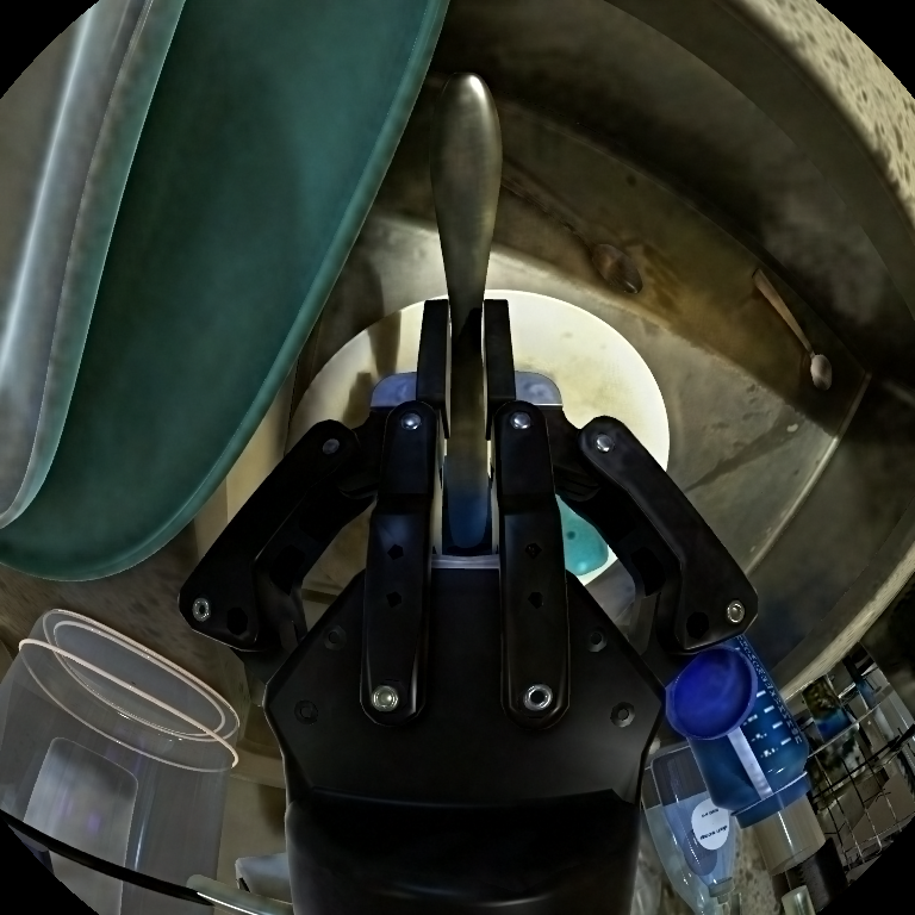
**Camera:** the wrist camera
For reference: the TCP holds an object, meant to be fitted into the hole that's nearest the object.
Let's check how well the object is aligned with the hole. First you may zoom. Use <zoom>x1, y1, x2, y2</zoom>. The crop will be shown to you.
<zoom>400, 430, 560, 590</zoom>
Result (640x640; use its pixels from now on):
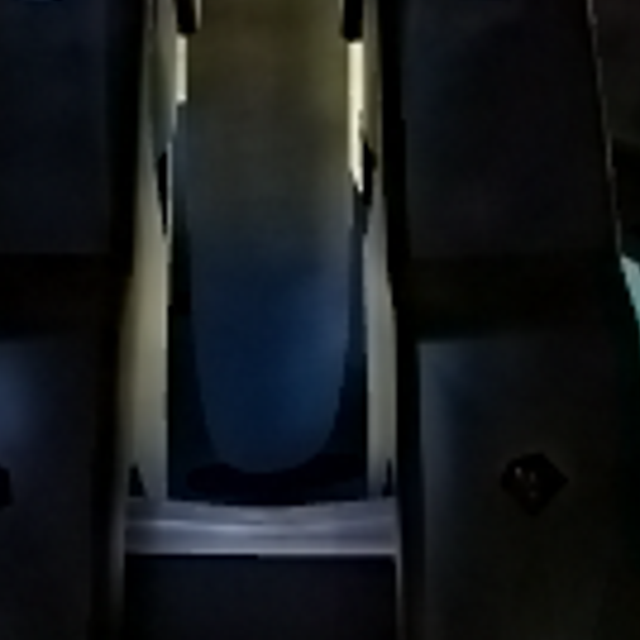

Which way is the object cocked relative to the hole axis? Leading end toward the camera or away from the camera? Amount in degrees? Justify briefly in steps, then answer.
If it were straight, the object would be seen about 46° from end-on
It's seen about 40° from end-on
Its rear end leans 46 - 40 = 6° toward the camera, so its leading end points away from the camera
Answer: away, 6°

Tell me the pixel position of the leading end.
(271, 470)

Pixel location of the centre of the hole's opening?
(275, 473)

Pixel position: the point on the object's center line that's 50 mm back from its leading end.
(272, 134)

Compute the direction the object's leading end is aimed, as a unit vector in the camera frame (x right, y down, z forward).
[0.02, 0.80, 0.60]

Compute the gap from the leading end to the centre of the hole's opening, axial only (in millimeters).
0.6 mm

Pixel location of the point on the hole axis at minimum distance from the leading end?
(275, 469)

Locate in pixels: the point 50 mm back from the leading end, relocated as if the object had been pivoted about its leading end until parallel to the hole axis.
(270, 104)

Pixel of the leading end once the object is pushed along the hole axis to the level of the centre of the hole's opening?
(271, 474)
